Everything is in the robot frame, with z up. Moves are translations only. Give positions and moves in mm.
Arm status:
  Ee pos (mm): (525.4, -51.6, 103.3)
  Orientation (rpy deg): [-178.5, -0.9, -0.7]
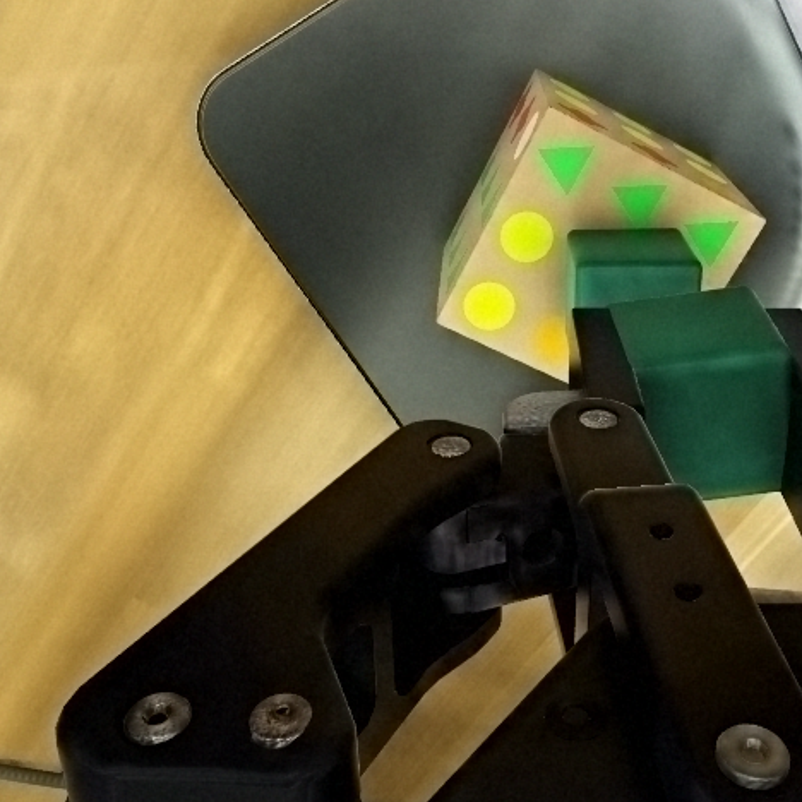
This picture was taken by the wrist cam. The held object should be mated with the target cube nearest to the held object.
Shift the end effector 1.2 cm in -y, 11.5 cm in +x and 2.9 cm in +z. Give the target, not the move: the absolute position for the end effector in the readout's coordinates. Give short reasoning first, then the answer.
Now at (525.4, -51.6, 103.3)
Move by (115.0, -12.0, 29.0)
x: 525.4 + 115.0 = 640.4
y: -51.6 - 12.0 = -63.6
z: 103.3 + 29.0 = 132.3
So: (640.4, -63.6, 132.3)
